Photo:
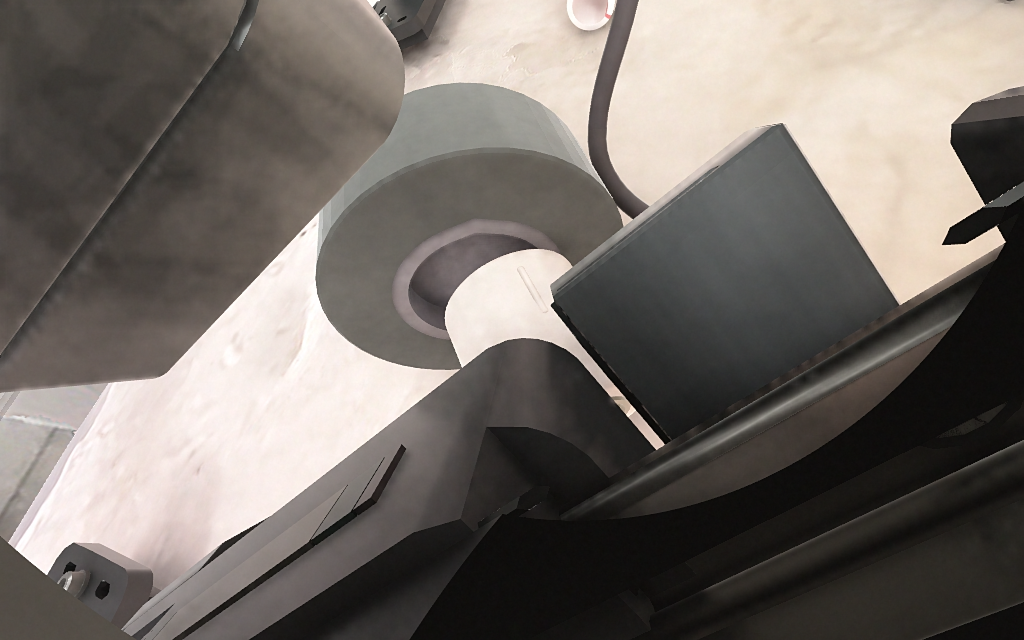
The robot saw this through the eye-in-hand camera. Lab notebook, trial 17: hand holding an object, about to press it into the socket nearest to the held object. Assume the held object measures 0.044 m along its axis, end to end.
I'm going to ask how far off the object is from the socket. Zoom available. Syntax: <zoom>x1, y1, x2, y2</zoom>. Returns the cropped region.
<zoom>370, 150, 690, 470</zoom>
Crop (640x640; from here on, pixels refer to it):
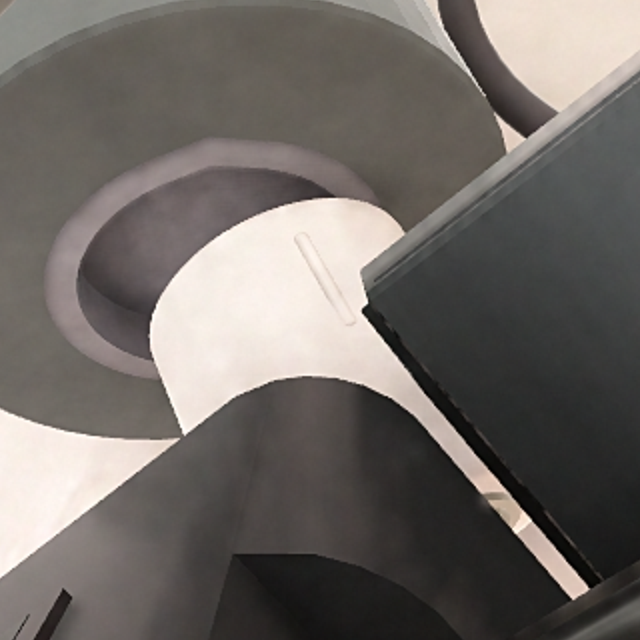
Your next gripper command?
Swing the object's rear end 9° to the left and 3° nearer to the camera, pivoting on its leading end. Move the object 7.6 mm to the left and 1.6 mm nearer to the camera. Then guide it straight in.
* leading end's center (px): (280, 299)
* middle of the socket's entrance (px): (222, 278)
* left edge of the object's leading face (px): (152, 354)
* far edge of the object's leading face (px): (295, 368)
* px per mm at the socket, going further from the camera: 4.3
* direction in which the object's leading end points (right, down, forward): [-0.39, -0.76, 0.53]
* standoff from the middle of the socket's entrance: 5.6 mm
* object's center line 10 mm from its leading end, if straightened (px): (296, 351)
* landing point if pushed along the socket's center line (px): (271, 271)
